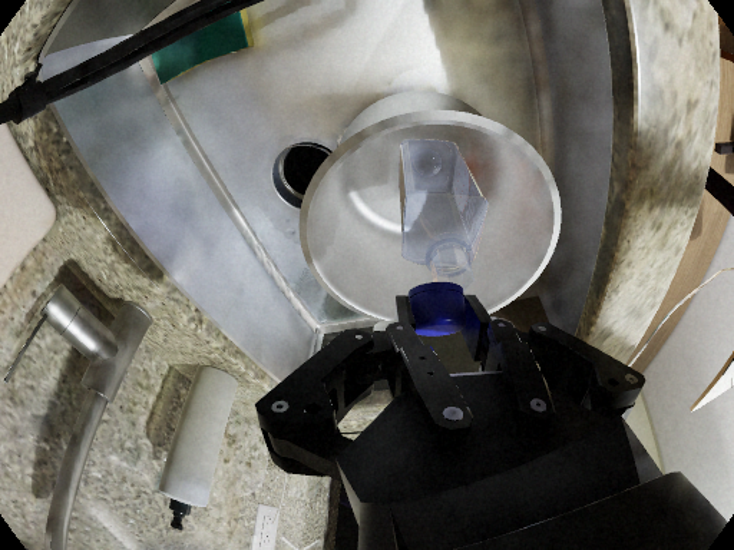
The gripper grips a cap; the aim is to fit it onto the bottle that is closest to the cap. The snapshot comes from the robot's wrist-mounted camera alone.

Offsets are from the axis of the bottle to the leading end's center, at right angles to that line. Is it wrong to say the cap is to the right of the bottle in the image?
Yes

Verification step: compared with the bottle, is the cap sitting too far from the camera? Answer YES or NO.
NO

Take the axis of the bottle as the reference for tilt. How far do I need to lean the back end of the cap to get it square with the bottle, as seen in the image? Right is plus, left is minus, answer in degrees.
3.4°

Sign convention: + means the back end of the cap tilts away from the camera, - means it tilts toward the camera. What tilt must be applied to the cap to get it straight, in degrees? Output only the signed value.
-21.1

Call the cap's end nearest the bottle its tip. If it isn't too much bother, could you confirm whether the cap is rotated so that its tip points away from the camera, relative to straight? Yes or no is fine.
No
